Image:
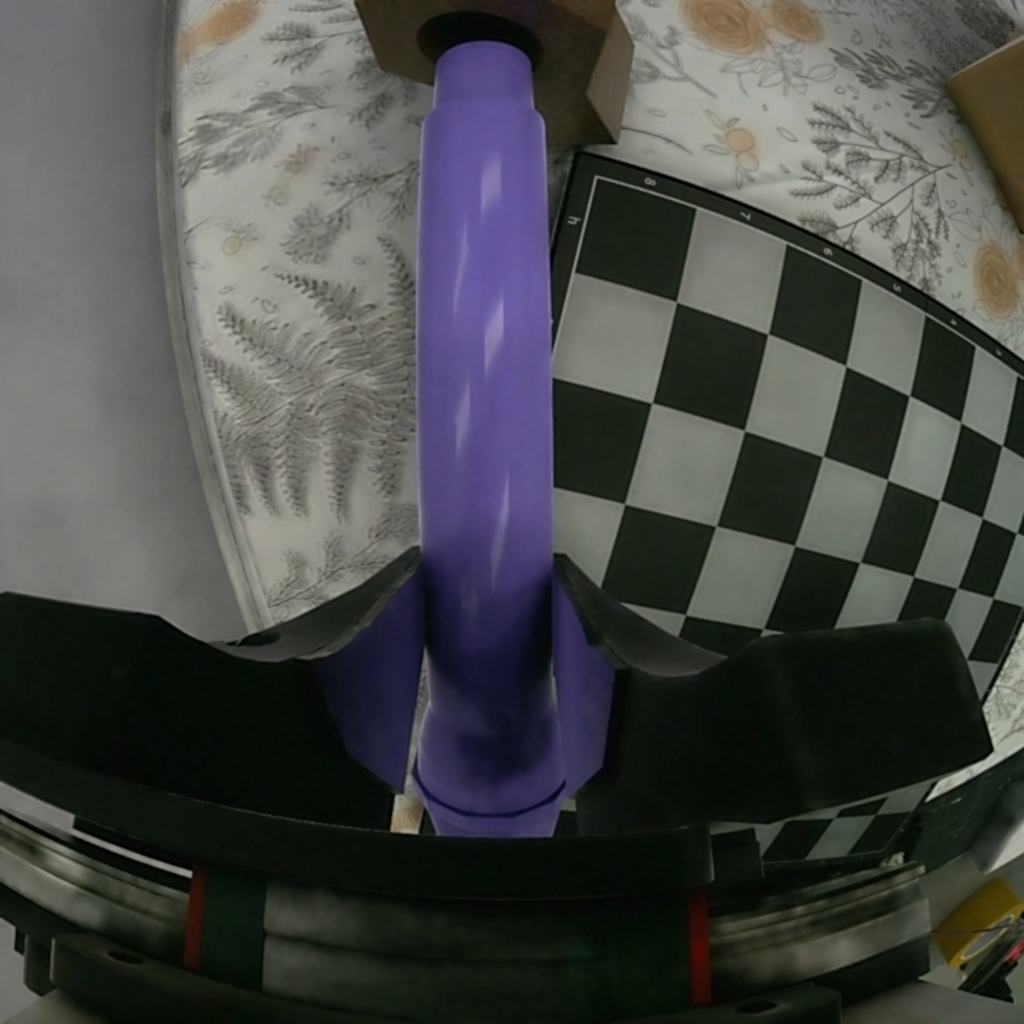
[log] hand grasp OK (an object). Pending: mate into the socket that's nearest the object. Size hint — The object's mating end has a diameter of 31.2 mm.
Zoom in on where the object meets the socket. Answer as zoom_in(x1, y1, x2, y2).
zoom_in(190, 0, 740, 550)
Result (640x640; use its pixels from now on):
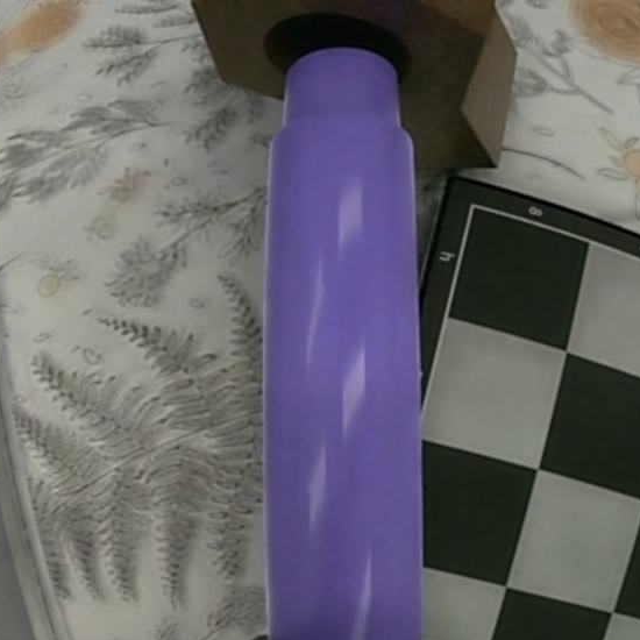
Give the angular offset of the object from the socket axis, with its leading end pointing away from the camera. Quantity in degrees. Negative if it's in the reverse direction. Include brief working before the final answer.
If it were straight, the object would be seen about 58° from end-on
It's seen about 55° from end-on
Its tail end leans 58 - 55 = 3° closer to the camera, so its leading end points farther from the camera
Answer: 3
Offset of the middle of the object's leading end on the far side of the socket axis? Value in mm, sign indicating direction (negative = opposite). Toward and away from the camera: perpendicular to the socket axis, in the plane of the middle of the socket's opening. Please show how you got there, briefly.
Leading end at (341, 74), socket at (337, 56)
Gap along the axis ≈ 6.3 mm
Pushed straight in, it lands at (347, 54)
Its miss has a component of 3.2 px closer to the camera
Scale that way ≈ 2.18 px/mm
Offset = 3.2 / 2.18 = 1.5 mm
Answer: -1.5
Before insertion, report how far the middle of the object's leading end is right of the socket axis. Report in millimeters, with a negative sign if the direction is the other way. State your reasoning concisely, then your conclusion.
Leading end at (341, 74), socket at (337, 56)
Gap along the axis ≈ 6.3 mm
Pushed straight in, it lands at (347, 54)
Its miss has a component of 9.2 px right
Scale that way ≈ 4.33 px/mm
Offset = 9.2 / 4.33 = 2.1 mm
Answer: 2.1
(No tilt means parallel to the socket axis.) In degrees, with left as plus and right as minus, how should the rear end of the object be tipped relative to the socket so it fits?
+11°
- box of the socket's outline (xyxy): [262, 13, 412, 92]
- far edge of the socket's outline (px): (328, 89)
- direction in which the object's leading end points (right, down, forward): [-0.01, -0.97, -0.23]
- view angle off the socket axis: 56°
